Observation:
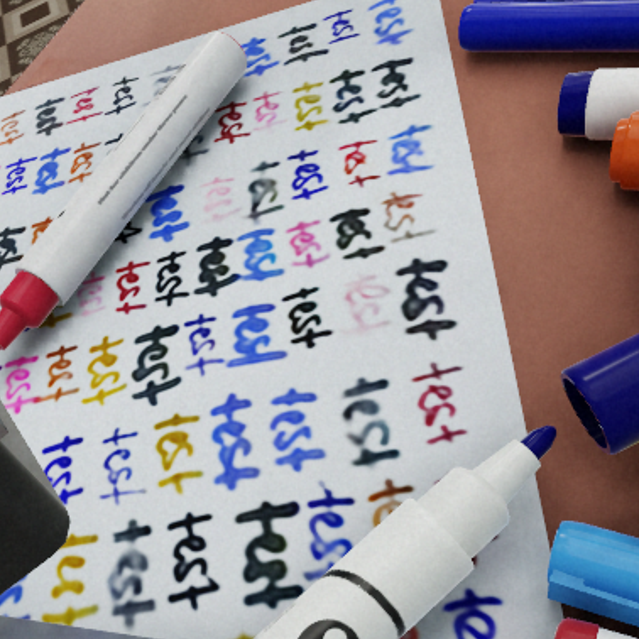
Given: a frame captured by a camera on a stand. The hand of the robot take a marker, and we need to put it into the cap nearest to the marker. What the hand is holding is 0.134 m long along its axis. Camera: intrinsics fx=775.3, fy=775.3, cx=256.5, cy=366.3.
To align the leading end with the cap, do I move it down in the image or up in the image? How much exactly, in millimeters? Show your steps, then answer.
Leading end at [555, 426], cap at [584, 413]
Gap along the axis ≈ 5.3 mm
Pushed straight in, it lands at [584, 412]
Its miss has a component of 0.6 px up in the image
Scale that way ≈ 6.0 px/mm
Offset = 0.6 / 6.0 = 0.1 mm
Final answer: Down, 0.1 mm
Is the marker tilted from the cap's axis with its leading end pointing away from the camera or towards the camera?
Away
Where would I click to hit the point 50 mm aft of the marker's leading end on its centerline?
[341, 624]
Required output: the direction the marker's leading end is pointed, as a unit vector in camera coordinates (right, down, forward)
[0.75, -0.66, 0.06]
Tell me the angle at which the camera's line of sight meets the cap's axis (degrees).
80°
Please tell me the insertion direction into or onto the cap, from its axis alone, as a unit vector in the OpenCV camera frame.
[0.87, -0.46, -0.16]
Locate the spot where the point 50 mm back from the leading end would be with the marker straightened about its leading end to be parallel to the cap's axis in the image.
[300, 550]
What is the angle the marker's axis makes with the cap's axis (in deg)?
18°
